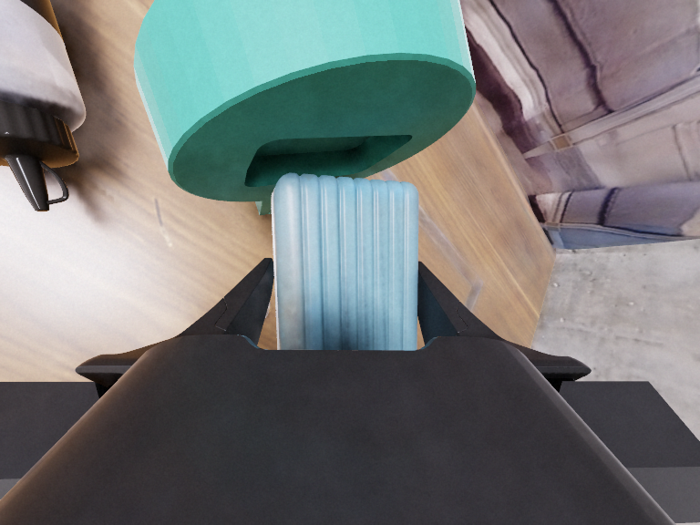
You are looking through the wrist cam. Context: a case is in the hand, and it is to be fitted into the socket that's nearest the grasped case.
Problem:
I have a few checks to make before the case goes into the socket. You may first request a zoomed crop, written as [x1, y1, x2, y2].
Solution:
[100, 100, 480, 480]
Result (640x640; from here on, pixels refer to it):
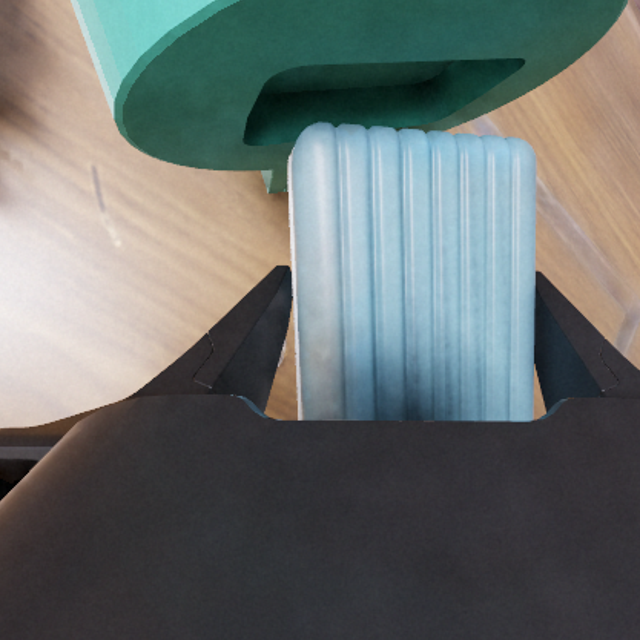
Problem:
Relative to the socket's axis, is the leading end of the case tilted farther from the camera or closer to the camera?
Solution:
Farther
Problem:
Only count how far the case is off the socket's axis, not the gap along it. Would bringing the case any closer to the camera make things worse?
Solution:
No
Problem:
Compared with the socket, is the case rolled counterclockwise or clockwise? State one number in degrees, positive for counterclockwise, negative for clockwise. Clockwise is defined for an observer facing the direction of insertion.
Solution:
+12
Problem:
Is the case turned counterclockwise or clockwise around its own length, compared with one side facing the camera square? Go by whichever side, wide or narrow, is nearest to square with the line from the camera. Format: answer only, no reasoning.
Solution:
Clockwise
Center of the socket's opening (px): [384, 104]
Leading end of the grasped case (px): [407, 140]
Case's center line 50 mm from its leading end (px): [409, 291]
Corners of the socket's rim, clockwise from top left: [265, 66], [539, 57], [440, 122], [236, 149]
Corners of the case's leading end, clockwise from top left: [311, 115], [523, 133], [469, 157], [303, 147]
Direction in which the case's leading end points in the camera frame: [-0.01, -1.00, -0.09]
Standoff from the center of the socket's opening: 10.5 mm
